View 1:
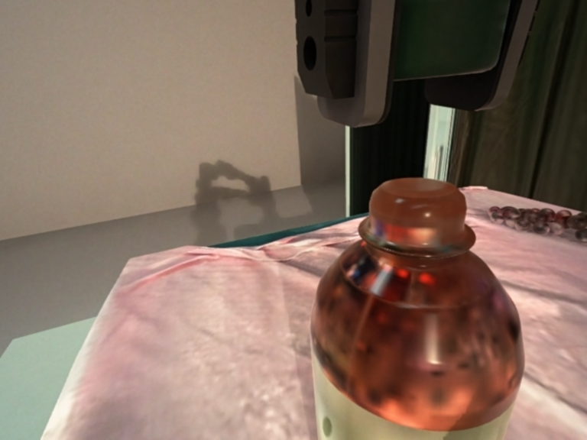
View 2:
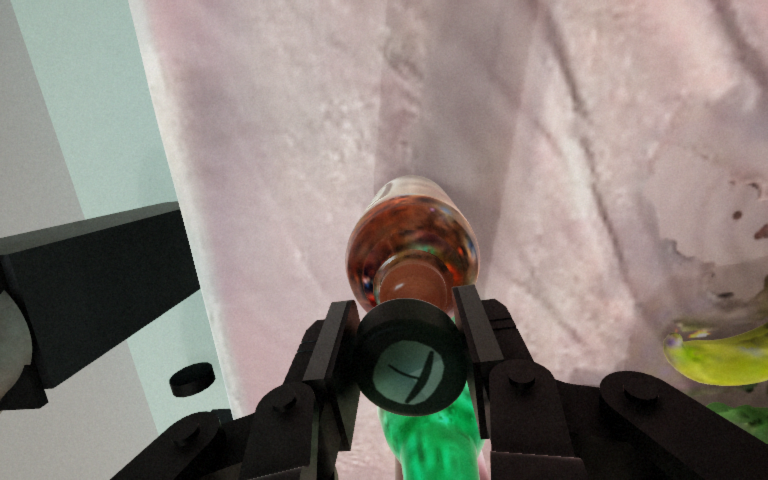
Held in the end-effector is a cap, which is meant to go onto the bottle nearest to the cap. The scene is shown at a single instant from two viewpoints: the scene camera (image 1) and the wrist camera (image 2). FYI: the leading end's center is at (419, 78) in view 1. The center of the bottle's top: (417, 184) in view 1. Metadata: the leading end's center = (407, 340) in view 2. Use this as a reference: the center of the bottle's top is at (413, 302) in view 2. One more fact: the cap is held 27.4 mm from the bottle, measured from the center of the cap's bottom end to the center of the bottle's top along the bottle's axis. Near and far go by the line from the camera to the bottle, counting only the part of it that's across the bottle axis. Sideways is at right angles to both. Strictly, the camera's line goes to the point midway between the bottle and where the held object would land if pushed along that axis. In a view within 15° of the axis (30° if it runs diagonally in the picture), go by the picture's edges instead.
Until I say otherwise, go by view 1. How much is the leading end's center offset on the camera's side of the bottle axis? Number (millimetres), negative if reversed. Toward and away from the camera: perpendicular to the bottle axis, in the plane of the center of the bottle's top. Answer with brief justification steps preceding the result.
View 1: leading end at (419, 78), bottle at (417, 184)
View 2: leading end at (407, 340), bottle at (413, 302)
Let g be the gap along the axis, d the offset away from view 1's camera, and s the offset to the right in view 1
s ≈ -1.5 mm
In view 1 it looks 25.9 mm out along the axis: 0.96 g + 0.27 d = 25.9
In view 2 it looks 11.0 mm out along the axis: 0.39 g - 0.72 d + 0.58 s = 11.0
Solving: g = 27.4 mm, d = -1.6 mm
=> 1.6

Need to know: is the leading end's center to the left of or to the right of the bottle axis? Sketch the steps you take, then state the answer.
Leading end at (419, 78), bottle at (417, 184)
Gap along the axis ≈ 27.4 mm
Pushed straight on, it lands at (411, 185)
Its miss has a component of 5.7 px to the left
Scale that way ≈ 3.81 px/mm
Offset = 5.7 / 3.81 = 1.5 mm
=> Left

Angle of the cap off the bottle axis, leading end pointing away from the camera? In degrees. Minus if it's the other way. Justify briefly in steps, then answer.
Leading end at (419, 78)
10 mm back along its center line: (424, 30)
If it were straight, that would be at (423, 30)
The difference has a component of 0.4 px nearer to the camera
At about 0.73 px/mm, that's 0.4 / 0.73 = 0.5 mm
Its back end leans asin(0.5 / 10) = 3° that way, so its leading end points further from the camera
=> 3

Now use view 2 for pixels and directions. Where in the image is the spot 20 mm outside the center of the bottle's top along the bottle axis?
(414, 327)

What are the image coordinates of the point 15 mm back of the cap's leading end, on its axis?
(407, 371)

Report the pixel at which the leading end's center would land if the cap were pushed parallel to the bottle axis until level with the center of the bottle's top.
(407, 304)
